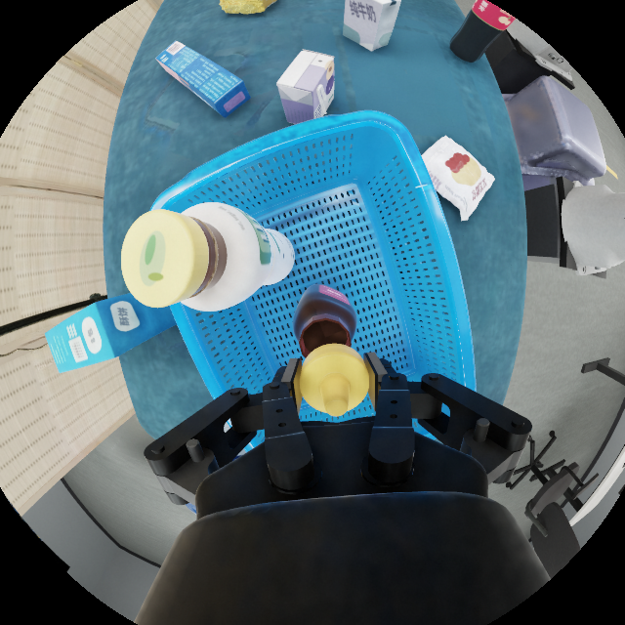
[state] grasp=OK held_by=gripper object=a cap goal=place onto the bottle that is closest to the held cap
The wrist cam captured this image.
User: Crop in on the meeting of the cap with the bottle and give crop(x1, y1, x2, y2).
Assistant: crop(240, 280, 400, 440)
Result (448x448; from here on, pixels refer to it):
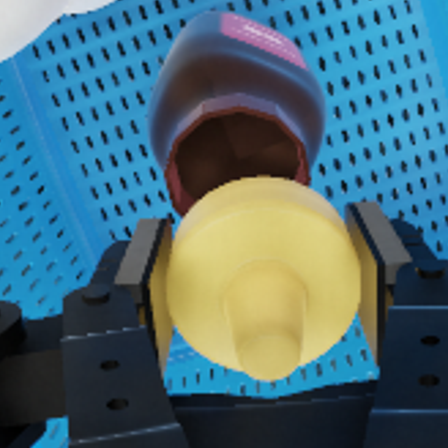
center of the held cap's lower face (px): [261, 261]
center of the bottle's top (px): [237, 177]
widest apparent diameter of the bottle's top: 147 px
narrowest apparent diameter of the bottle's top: 136 px
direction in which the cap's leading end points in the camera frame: [0.04, -0.20, 0.98]
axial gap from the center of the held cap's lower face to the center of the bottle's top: 14.1 mm
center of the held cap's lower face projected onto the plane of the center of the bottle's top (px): [259, 235]

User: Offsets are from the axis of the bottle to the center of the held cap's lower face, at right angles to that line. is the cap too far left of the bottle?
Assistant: no

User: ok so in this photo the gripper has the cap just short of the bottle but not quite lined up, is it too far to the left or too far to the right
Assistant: too far to the right

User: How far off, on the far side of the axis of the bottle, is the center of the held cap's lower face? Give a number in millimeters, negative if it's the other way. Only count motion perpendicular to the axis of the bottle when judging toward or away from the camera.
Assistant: 15.5

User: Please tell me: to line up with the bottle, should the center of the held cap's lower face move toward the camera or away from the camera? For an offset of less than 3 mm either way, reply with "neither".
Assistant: toward
